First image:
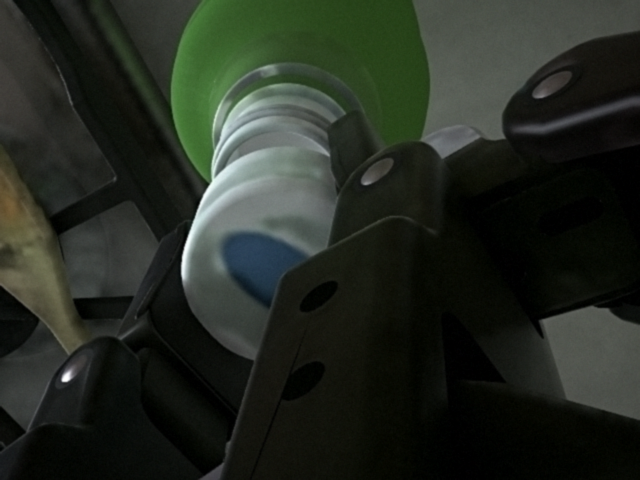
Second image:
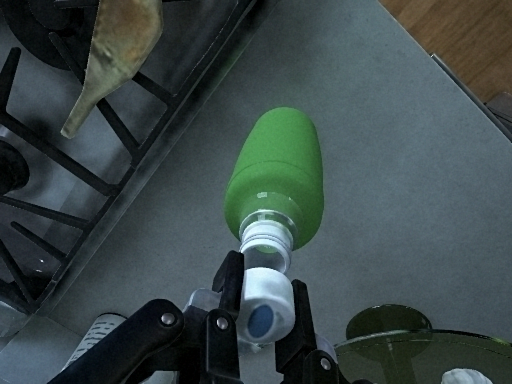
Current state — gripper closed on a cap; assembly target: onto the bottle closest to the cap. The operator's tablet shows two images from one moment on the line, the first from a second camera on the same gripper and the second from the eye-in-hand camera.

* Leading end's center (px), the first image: (287, 234)
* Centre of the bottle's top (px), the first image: (281, 189)
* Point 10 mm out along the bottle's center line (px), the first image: (276, 212)
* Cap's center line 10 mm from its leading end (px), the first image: (285, 259)
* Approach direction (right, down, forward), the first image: [0.03, -0.47, 0.88]
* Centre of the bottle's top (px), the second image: (263, 264)
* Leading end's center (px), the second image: (260, 292)
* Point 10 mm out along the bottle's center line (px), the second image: (261, 278)
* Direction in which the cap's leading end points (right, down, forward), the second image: [0.02, -0.47, 0.88]
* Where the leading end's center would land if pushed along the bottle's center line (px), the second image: (264, 268)
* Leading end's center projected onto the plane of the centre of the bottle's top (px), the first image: (293, 193)
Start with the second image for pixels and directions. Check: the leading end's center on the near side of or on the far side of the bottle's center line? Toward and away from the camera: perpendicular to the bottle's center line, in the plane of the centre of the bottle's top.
Far side
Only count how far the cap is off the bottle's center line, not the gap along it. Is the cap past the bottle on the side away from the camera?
Yes
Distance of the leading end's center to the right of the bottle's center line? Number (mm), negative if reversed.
+0.6
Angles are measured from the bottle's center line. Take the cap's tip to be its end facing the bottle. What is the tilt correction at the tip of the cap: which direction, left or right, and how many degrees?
Right, 6°
